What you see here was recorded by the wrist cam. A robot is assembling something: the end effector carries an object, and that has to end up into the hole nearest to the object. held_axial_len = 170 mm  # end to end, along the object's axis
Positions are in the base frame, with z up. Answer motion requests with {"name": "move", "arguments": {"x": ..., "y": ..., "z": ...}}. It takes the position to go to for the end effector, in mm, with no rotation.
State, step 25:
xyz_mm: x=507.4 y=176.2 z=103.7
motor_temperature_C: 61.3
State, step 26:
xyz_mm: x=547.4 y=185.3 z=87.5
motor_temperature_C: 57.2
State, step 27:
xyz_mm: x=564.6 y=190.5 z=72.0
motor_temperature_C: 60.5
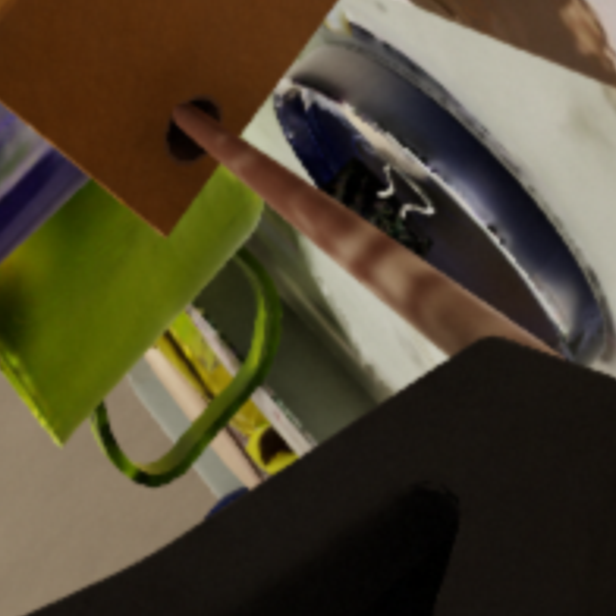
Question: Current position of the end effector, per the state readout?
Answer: x=564.6 y=190.5 z=72.0
